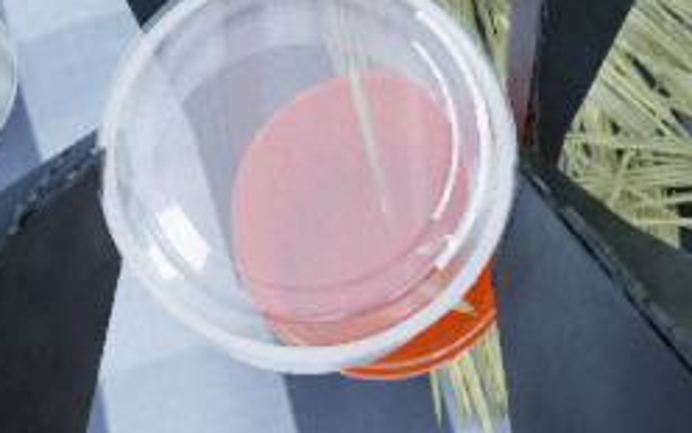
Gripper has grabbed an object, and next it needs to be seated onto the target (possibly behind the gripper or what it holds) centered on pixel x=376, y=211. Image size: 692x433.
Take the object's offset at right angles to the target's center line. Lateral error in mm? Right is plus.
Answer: -9.4 mm
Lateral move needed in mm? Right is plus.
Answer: 9.4 mm
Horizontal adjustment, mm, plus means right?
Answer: 9.4 mm
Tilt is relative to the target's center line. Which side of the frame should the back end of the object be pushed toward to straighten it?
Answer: Left
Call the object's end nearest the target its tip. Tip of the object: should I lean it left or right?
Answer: Right.
